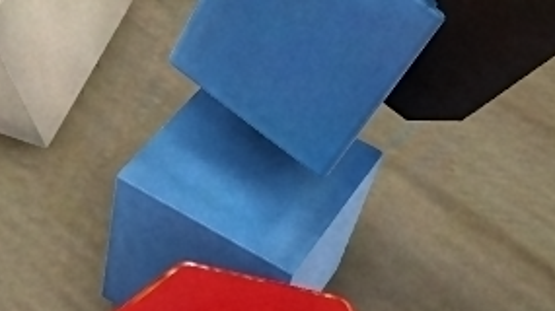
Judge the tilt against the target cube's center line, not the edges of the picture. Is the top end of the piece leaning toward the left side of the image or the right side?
Right side

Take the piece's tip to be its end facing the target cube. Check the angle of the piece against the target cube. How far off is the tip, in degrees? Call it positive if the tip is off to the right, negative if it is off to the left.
-15°

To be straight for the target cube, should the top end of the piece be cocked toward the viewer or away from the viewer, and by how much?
Toward the viewer, 4°

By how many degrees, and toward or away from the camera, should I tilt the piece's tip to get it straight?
4 degrees, away from the camera.

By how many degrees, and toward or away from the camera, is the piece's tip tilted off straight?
4 degrees, toward the camera.

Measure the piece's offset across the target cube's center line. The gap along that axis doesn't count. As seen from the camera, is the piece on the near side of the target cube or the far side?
far

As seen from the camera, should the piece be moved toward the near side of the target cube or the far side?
near

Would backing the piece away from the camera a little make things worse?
Yes

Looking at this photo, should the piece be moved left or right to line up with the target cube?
It should be moved left.
